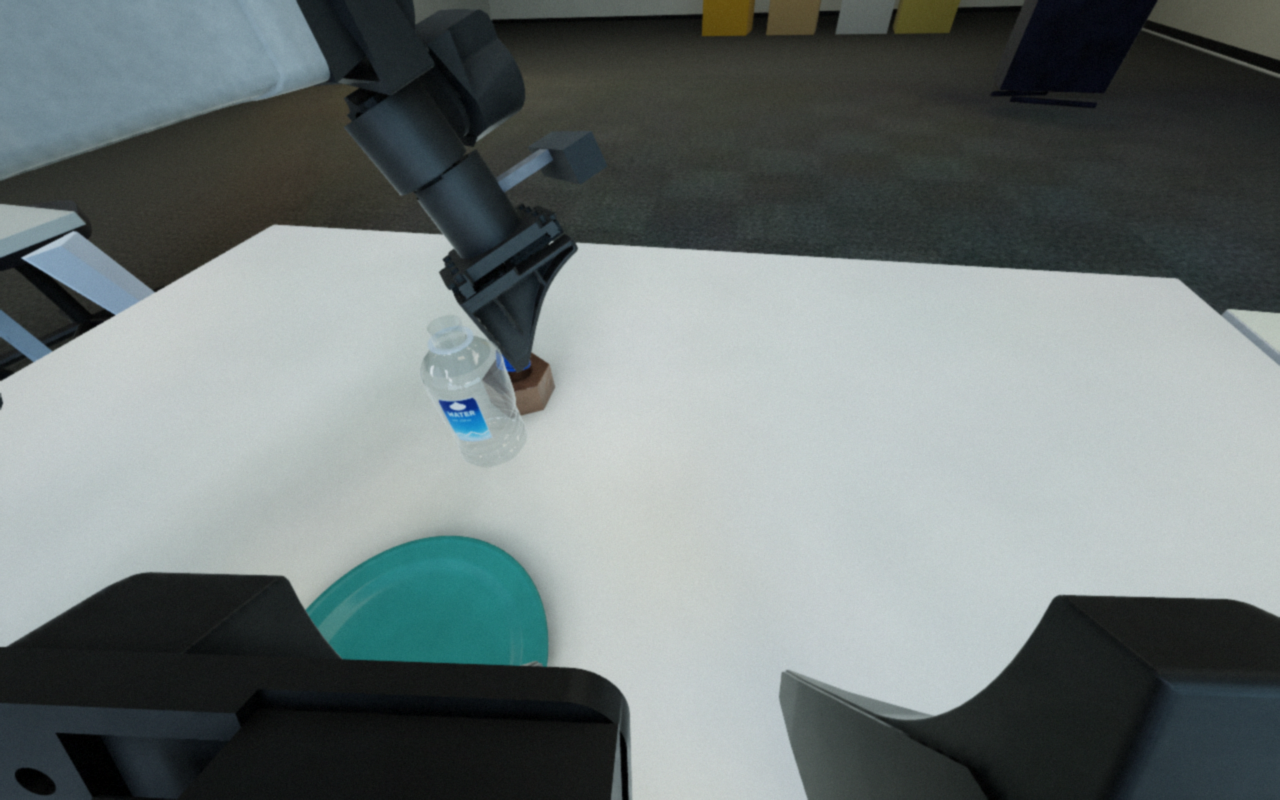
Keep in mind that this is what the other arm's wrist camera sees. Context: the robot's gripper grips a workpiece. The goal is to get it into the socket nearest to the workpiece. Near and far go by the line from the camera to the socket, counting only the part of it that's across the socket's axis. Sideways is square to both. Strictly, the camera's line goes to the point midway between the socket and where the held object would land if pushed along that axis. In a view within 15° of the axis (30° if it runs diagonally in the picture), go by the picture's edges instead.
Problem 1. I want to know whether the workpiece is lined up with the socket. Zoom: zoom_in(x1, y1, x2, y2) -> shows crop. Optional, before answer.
zoom_in(460, 320, 560, 420)
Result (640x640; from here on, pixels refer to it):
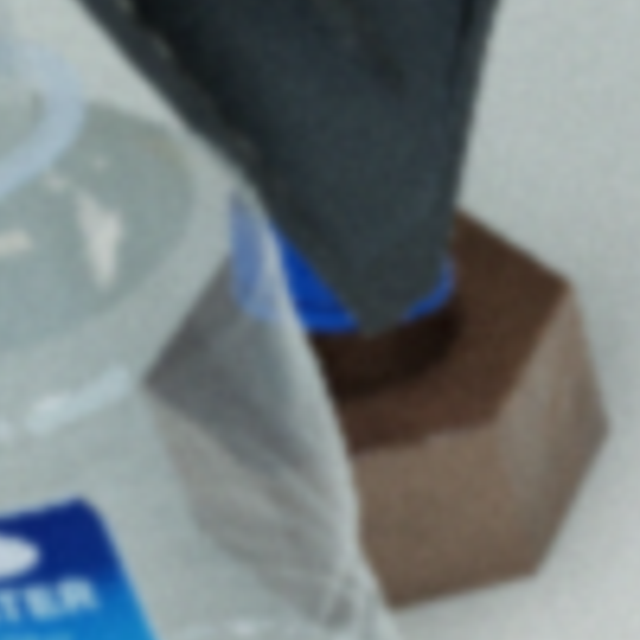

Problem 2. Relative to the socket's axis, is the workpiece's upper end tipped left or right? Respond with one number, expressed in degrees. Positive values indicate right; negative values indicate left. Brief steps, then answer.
Leading end at x=344, y=289
10 mm back along its center line: x=339, y=224
If it were straight, that would be at x=326, y=235
The difference has a component of 15.3 px right
At about 7.24 px/mm, that's 15.3 / 7.24 = 2.1 mm
Its upper end leans asin(2.1 / 10) = 12° that way, so its leading end points left
Answer: +12

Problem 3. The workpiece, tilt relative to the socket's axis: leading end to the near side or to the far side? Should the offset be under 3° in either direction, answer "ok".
near side

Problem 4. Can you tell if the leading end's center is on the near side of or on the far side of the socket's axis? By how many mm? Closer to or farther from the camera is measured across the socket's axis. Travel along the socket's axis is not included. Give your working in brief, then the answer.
Leading end at x=344, y=289, socket at x=358, y=329
Gap along the axis ≈ 12.7 mm
Pushed straight in, it lands at x=365, y=354
Its miss has a component of 26.2 px to the near side
Scale that way ≈ 4.29 px/mm
Offset = 26.2 / 4.29 = 6.1 mm
Answer: near side, 6.1 mm
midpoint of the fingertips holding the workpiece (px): x=377, y=261
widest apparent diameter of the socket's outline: 216 px
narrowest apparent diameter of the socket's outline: 132 px
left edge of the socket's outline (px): x=253, y=359
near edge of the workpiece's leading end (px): x=363, y=329
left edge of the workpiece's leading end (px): x=234, y=298
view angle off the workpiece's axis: 68°
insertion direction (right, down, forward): [0.05, 0.70, 0.71]
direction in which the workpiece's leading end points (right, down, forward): [-0.06, 0.89, 0.45]
